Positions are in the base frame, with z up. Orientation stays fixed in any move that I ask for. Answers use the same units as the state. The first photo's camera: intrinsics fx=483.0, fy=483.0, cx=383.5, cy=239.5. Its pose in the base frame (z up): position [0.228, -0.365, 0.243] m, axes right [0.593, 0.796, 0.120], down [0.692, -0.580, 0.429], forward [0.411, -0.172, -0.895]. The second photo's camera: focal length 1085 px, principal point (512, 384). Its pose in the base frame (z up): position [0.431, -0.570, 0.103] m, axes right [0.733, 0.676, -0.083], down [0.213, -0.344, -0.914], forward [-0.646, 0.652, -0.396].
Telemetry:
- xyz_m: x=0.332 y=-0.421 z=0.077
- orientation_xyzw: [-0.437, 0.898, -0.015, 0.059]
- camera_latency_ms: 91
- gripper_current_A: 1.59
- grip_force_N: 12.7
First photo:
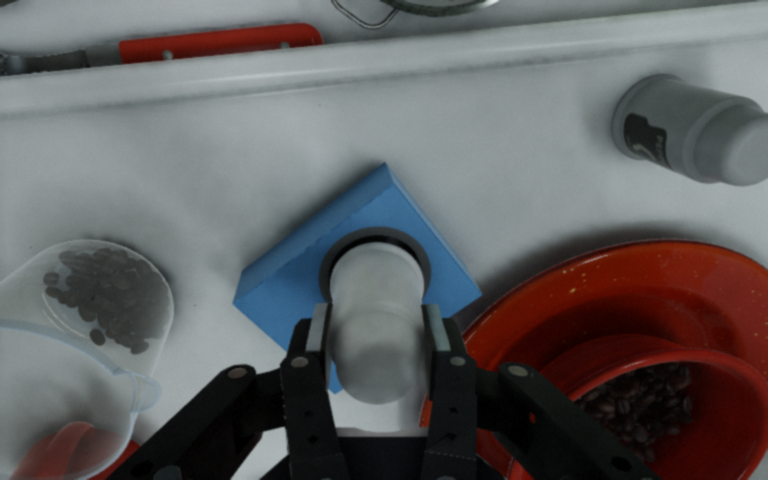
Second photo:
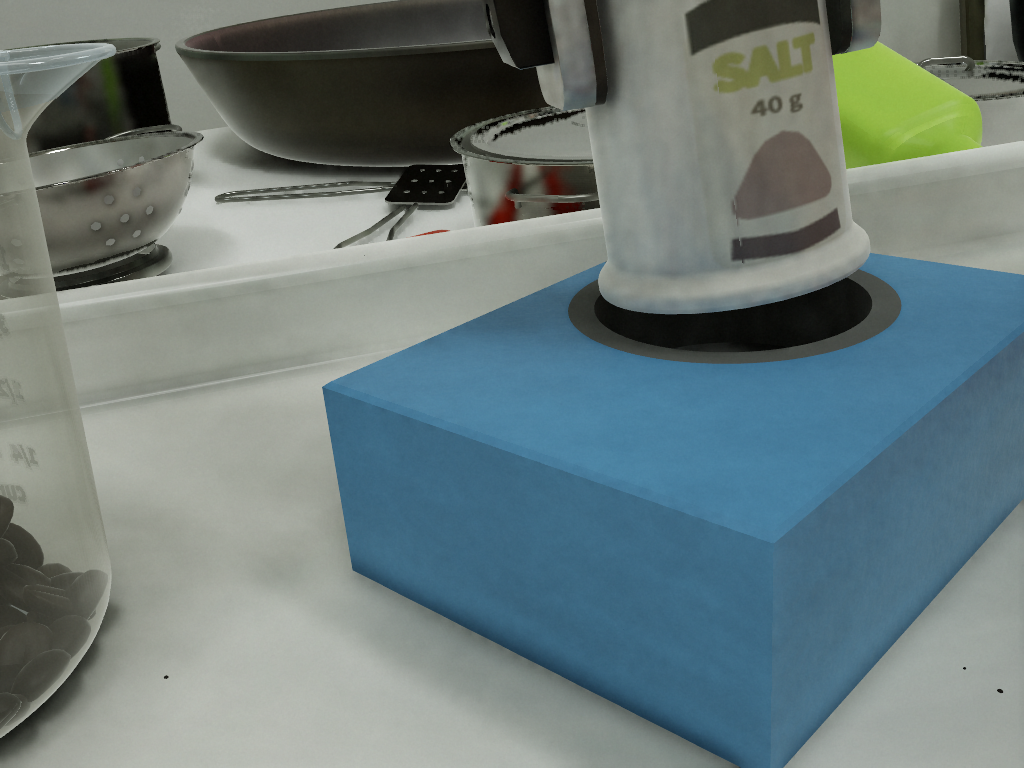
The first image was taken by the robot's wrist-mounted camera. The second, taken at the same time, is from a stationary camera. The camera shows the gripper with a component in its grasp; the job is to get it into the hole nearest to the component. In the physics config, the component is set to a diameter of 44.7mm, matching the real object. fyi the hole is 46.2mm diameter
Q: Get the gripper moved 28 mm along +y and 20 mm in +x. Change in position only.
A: x=0.020 y=0.028 z=0.000
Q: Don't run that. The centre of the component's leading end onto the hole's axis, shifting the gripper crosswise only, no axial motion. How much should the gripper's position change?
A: x=-0.001 y=0.000 z=0.000
